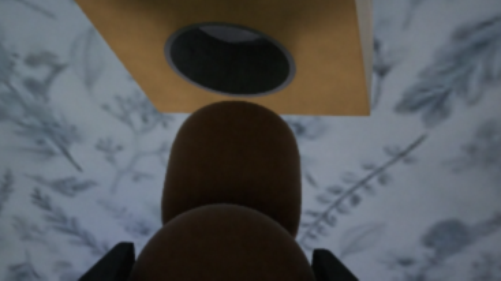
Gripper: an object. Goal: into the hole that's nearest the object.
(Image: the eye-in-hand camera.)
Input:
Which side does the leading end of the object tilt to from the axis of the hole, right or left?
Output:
Left
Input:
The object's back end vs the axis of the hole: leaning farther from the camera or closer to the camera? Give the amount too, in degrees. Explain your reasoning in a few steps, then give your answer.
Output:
If it were straight, the object would be seen about 66° from end-on
It's seen about 38° from end-on
Its back end leans 66 - 38 = 28° closer to the camera, so its leading end points farther from the camera
=> Closer, 28 deg
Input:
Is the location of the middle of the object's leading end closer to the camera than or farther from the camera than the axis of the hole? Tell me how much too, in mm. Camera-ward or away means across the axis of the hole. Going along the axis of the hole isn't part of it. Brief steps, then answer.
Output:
Leading end at (236, 146), hole at (229, 63)
Gap along the axis ≈ 23.6 mm
Pushed straight in, it lands at (250, 69)
Its miss has a component of 2.4 px farther from the camera
Scale that way ≈ 1.94 px/mm
Offset = 2.4 / 1.94 = 1.2 mm
=> Farther, 1.2 mm
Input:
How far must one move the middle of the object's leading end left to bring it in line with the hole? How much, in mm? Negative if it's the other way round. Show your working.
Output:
Leading end at (236, 146), hole at (229, 63)
Gap along the axis ≈ 23.6 mm
Pushed straight in, it lands at (250, 69)
Its miss has a component of 21.7 px right
Scale that way ≈ 3.63 px/mm
Offset = 21.7 / 3.63 = 6.0 mm
=> 6.0
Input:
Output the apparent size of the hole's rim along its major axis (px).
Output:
121 px
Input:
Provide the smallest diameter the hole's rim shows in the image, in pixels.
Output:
65 px
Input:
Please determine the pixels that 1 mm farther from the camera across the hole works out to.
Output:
2.0
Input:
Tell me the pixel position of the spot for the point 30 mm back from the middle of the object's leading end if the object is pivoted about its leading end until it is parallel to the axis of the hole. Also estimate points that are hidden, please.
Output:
(214, 265)
